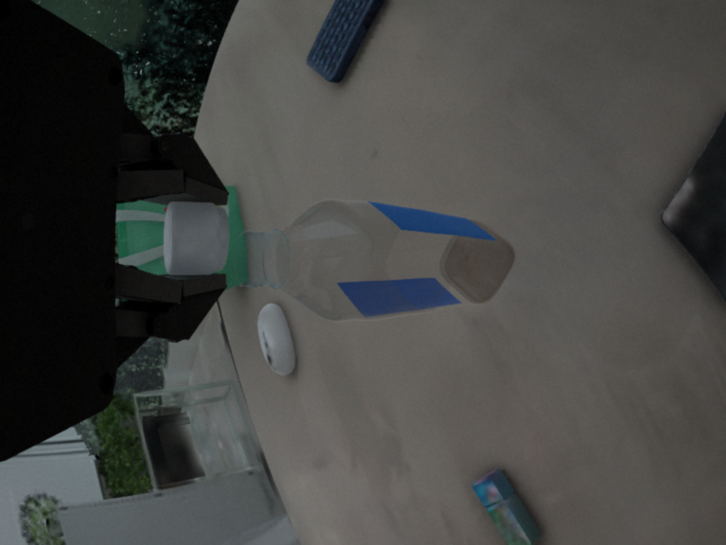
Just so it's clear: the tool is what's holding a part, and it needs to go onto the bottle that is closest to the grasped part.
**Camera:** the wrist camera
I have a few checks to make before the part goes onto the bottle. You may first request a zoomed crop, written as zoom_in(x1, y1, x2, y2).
zoom_in(140, 190, 300, 350)
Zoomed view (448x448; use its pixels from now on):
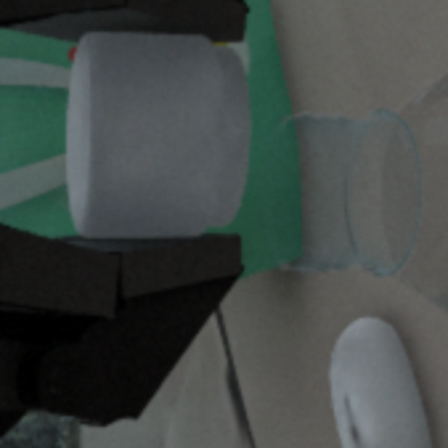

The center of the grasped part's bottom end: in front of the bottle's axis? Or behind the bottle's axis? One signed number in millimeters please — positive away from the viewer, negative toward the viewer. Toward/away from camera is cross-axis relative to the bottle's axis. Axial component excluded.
+1.4
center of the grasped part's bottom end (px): (224, 136)
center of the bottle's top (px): (294, 192)
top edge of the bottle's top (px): (296, 111)
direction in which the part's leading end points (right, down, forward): [0.78, -0.02, 0.63]

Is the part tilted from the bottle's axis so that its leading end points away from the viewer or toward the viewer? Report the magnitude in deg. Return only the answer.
toward, 1°

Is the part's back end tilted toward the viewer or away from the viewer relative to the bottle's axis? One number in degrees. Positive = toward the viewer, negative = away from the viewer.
-1
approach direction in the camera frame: [0.76, -0.02, 0.64]
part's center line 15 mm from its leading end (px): (135, 134)
